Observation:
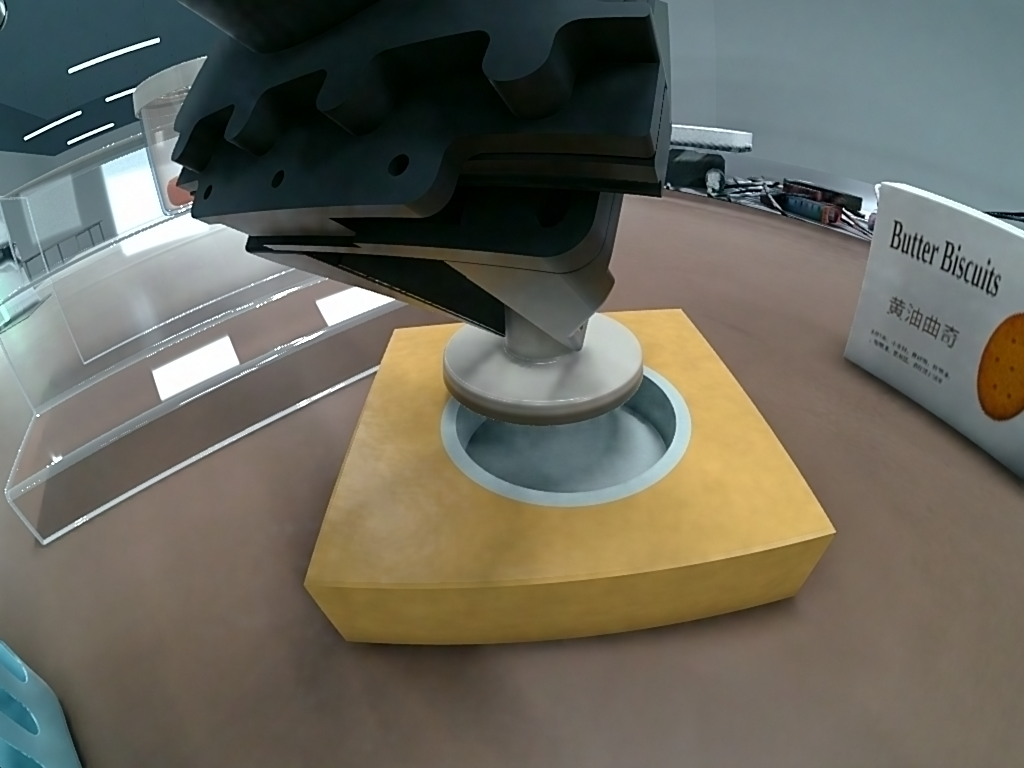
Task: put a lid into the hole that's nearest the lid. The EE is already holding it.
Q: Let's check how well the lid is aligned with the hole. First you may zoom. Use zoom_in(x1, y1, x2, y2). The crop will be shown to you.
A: zoom_in(350, 220, 780, 650)
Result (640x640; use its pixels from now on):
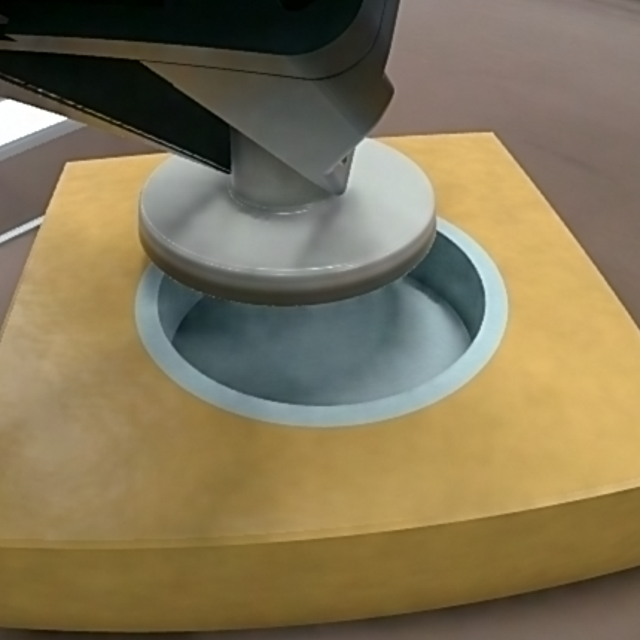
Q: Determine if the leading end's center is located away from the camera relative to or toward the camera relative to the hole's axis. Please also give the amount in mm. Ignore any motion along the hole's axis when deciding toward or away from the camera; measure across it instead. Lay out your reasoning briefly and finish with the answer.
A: Leading end at (287, 213), hole at (321, 284)
Gap along the axis ≈ 7.9 mm
Pushed straight in, it lands at (288, 245)
Its miss has a component of 39.5 px away from the camera
Scale that way ≈ 2.84 px/mm
Offset = 39.5 / 2.84 = 13.9 mm
Answer: away, 13.9 mm
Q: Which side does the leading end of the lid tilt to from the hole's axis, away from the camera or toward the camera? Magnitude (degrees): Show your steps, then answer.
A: Leading end at (287, 213)
10 mm back along its center line: (286, 170)
If it were straight, that would be at (285, 170)
The difference has a component of 0.1 px away from the camera
At about 2.33 px/mm, that's 0.1 / 2.33 = 0.0 mm
Its rear end leans asin(0.0 / 10) = 0° that way
Answer: 0 degrees
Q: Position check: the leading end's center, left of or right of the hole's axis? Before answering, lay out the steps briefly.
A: Leading end at (287, 213), hole at (321, 284)
Gap along the axis ≈ 7.9 mm
Pushed straight in, it lands at (288, 245)
Its miss has a component of 32.2 px left
Scale that way ≈ 4.9 px/mm
Offset = 32.2 / 4.9 = 6.6 mm
Answer: left
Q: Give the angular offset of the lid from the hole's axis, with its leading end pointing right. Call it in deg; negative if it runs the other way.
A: -1
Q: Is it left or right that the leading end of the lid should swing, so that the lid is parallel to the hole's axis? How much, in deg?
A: right, 1 degree
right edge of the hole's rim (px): (481, 280)
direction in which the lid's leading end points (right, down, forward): [0.05, 0.83, 0.55]
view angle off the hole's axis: 53 degrees
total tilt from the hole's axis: 1 degree
